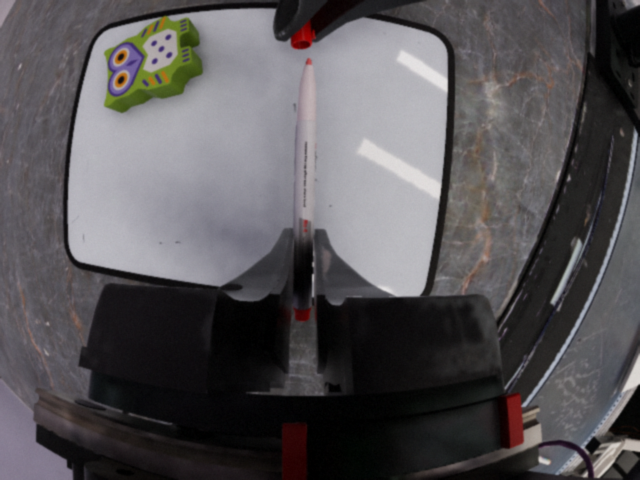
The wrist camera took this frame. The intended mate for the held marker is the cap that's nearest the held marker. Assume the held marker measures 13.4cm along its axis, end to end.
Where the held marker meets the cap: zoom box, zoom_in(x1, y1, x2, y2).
zoom_in(250, 0, 370, 120)
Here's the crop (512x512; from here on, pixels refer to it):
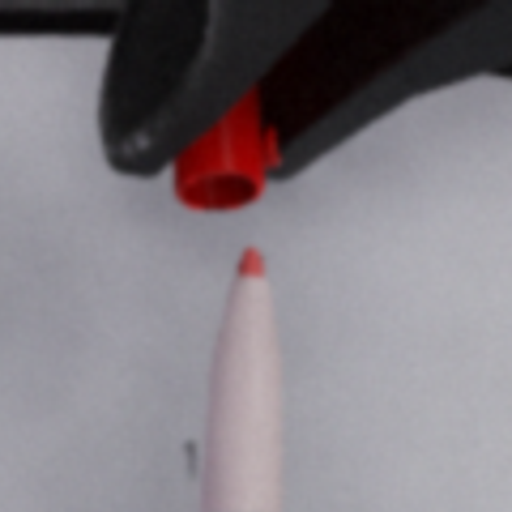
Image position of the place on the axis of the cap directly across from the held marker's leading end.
(225, 264)
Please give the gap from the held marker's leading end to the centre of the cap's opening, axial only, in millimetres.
10.2 mm
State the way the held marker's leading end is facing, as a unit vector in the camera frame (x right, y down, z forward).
[0.03, -0.97, -0.25]
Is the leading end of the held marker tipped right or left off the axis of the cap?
Right
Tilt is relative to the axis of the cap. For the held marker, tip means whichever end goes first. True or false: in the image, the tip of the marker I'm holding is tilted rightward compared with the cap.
True
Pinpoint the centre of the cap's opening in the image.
(220, 191)
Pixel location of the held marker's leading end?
(252, 248)
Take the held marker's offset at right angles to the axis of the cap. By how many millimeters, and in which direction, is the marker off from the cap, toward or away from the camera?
3.8 mm toward the camera
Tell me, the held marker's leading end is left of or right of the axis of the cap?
Right
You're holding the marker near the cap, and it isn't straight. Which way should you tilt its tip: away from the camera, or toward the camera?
away
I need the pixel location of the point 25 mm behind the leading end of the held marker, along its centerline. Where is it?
(243, 453)
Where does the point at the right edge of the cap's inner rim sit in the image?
(257, 189)
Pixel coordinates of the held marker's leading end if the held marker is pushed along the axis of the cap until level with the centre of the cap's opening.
(246, 175)
